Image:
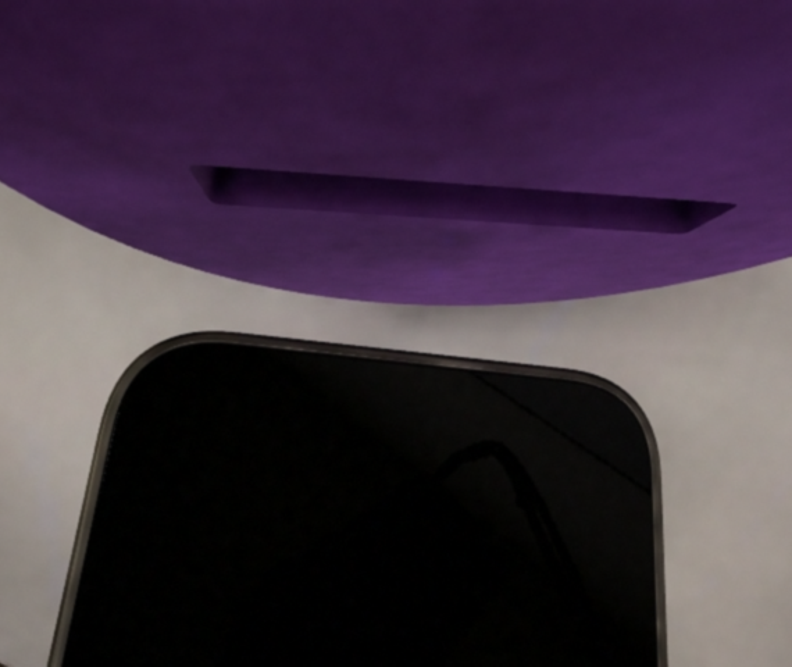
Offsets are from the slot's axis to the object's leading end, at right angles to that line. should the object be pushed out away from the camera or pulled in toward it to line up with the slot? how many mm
pulled in toward the camera, 2.3 mm
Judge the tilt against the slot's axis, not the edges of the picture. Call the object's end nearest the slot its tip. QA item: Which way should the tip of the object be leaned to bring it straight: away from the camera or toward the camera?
The tip should be leaned 3° toward the camera.
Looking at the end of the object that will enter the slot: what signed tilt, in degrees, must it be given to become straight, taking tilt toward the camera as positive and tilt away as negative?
3°
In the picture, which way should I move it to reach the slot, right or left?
right
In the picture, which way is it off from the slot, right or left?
left
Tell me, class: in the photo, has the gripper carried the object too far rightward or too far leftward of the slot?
It has carried it too far leftward.
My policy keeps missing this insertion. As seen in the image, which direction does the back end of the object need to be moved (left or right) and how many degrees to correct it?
Right, 3 degrees
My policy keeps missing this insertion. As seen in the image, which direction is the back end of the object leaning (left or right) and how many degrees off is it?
Left, 3 degrees
